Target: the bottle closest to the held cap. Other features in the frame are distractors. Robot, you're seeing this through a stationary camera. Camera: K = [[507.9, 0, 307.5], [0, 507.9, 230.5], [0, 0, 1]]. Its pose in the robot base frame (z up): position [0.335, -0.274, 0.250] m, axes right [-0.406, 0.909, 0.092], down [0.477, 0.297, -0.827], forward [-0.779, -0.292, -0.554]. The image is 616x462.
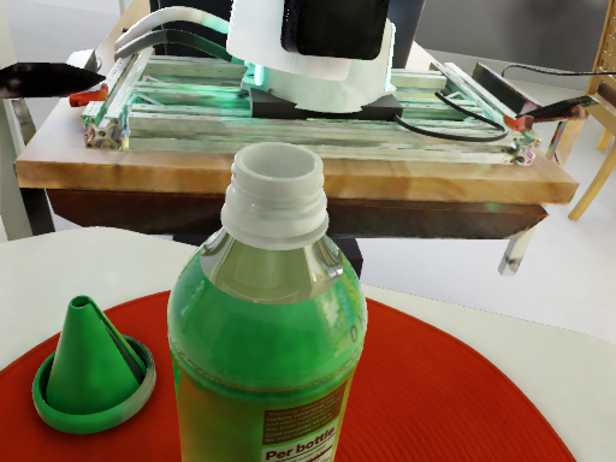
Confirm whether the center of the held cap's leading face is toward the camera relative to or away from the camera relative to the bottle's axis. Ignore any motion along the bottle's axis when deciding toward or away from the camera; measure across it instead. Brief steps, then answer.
Lower end at (286, 66), bottle at (278, 160)
Gap along the axis ≈ 27.8 mm
Pushed straight on, it lands at (279, 166)
Its miss has a component of 6.7 px toward the camera
Scale that way ≈ 1.6 px/mm
Offset = 6.7 / 1.6 = 4.2 mm
=> toward
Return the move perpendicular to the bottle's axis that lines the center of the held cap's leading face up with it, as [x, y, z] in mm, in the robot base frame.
[-3.6, -2.1, 0.0]
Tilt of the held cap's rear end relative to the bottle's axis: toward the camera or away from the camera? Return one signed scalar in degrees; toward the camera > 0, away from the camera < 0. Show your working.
If it were straight, the held cap would be seen about 74° from end-on
It's seen about 85° from end-on
Its rear end leans 85 - 74 = 11° away from the camera, so its lower end points toward the camera
=> -11
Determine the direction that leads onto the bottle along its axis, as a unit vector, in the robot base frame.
[0.00, 0.00, -1.00]
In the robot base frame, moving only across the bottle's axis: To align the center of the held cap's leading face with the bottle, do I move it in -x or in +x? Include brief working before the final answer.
Move right ≈ -0.4 mm, along [-0.42, 0.91, 0.00]
Move away from the camera ≈ 4.2 mm, along [-0.91, -0.42, 0.00]
x: -0.4 × -0.42 + 4.2 × -0.91 = -3.7 mm
=> -x
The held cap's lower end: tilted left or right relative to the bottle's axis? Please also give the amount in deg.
left, 8 deg
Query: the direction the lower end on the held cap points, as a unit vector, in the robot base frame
[0.23, -0.04, -0.97]
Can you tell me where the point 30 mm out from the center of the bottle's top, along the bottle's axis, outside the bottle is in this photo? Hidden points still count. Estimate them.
(286, 52)
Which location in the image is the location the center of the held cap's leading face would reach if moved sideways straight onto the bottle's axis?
(285, 61)
